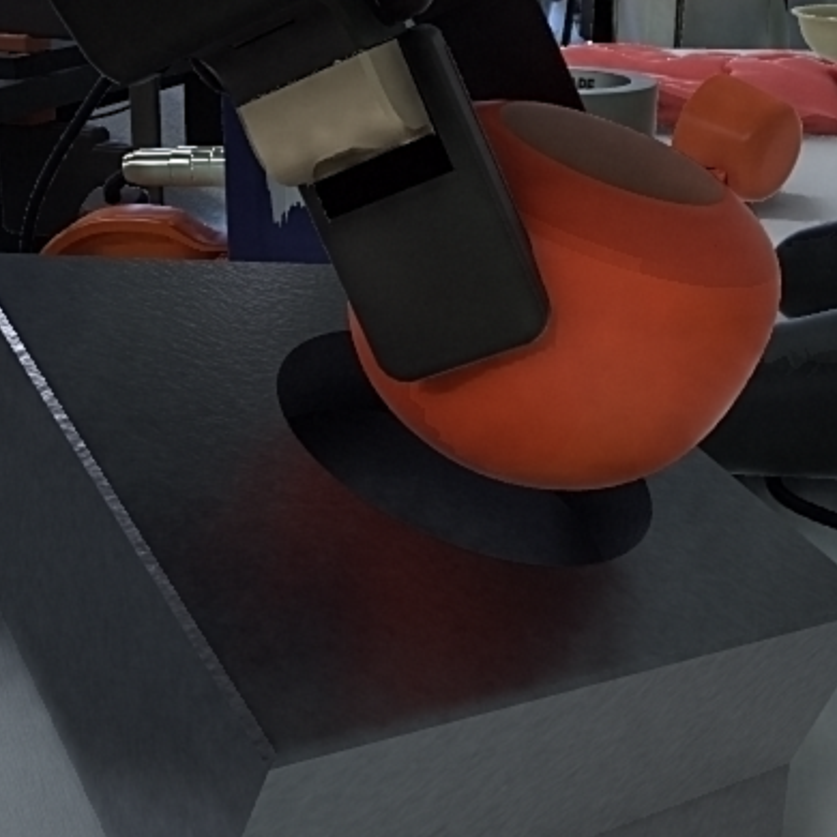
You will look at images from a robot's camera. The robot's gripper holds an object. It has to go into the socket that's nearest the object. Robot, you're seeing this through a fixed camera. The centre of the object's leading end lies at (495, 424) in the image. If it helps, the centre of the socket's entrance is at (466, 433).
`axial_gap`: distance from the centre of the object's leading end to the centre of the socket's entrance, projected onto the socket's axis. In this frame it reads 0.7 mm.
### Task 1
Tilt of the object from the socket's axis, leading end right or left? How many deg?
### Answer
right, 1°
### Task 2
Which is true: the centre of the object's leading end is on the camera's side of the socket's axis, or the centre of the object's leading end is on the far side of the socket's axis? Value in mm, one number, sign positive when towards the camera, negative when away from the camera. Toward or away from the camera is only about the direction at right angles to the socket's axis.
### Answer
-5
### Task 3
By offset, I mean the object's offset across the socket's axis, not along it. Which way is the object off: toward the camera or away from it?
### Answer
Away from the camera, 5 mm.
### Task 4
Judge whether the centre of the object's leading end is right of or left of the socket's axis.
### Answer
right
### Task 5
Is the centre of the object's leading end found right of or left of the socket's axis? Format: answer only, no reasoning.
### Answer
right
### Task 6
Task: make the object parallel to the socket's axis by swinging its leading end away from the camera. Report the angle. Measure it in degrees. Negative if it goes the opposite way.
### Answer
-1
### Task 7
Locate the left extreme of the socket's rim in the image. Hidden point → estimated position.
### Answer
(287, 353)
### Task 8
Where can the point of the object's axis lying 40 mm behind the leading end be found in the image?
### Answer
(597, 174)
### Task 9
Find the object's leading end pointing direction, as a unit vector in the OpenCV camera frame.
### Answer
[-0.30, 0.87, 0.39]
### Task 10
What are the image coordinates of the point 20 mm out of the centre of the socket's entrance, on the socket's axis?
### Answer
(518, 312)
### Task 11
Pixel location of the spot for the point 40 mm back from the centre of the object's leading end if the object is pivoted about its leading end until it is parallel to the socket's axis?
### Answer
(605, 176)
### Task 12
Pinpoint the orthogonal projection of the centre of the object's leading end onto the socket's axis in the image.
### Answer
(468, 430)
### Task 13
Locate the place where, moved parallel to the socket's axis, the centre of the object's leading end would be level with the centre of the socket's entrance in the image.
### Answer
(494, 428)
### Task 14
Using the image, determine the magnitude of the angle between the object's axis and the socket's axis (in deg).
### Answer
2°
